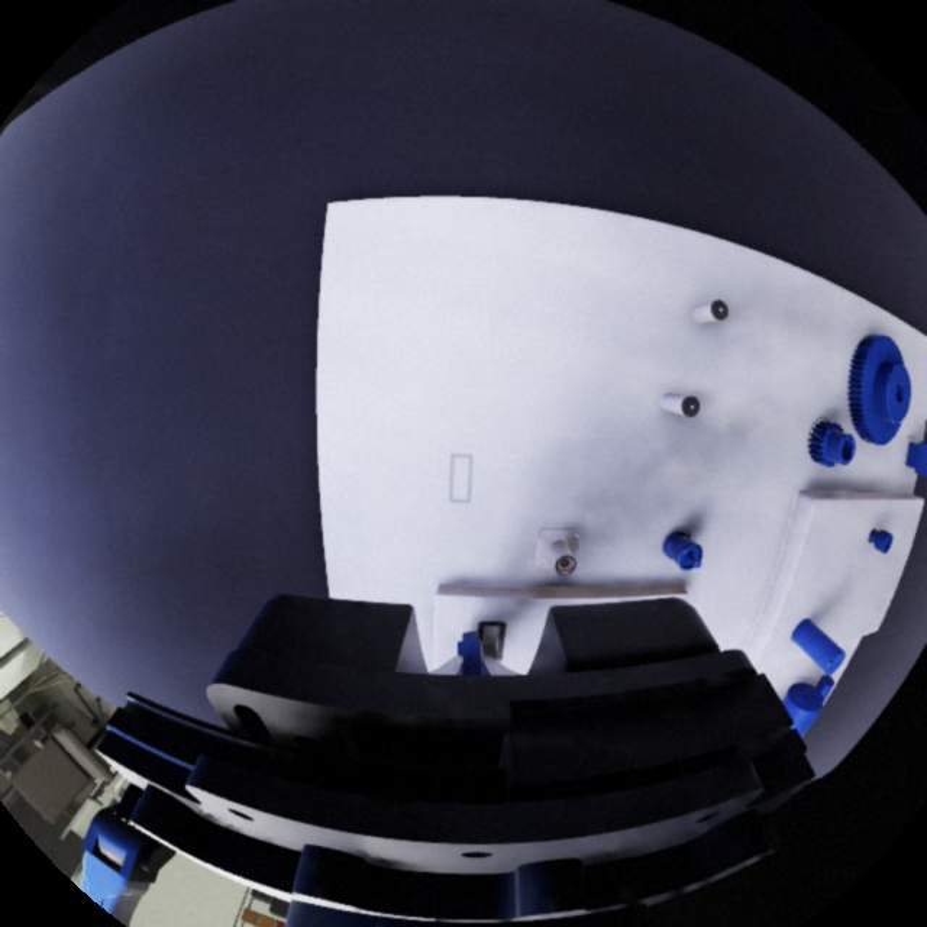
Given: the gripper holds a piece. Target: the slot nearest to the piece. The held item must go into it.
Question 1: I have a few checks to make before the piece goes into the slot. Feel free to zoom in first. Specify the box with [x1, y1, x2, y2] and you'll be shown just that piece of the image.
[380, 600, 530, 750]
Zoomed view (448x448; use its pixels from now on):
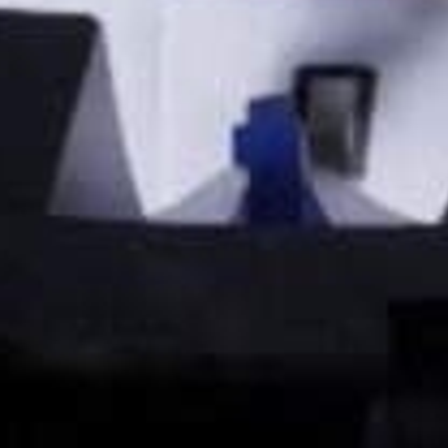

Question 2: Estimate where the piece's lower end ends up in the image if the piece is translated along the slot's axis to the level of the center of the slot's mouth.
(279, 127)

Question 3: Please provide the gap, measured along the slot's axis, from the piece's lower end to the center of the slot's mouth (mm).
4.7

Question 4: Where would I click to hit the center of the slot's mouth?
(330, 128)

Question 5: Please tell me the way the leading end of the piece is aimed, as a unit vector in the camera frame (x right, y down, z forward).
[0.04, -0.10, 0.99]

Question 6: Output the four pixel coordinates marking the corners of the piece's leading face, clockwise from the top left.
(247, 97), (291, 92), (309, 193), (266, 198)

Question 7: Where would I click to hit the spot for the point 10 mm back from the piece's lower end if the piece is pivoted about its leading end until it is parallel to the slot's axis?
(278, 191)

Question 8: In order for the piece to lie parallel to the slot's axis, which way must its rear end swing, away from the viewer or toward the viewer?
away

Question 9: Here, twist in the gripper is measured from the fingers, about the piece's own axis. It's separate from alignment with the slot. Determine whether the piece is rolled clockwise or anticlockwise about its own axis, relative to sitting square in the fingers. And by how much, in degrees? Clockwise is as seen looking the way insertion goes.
10° anticlockwise

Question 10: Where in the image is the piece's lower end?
(279, 147)

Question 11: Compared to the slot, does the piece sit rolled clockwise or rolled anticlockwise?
anticlockwise

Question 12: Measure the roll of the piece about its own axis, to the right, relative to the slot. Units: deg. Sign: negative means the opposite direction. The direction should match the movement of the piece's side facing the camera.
-12

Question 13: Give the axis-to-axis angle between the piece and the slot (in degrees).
8

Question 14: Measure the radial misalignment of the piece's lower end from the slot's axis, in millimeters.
7.6
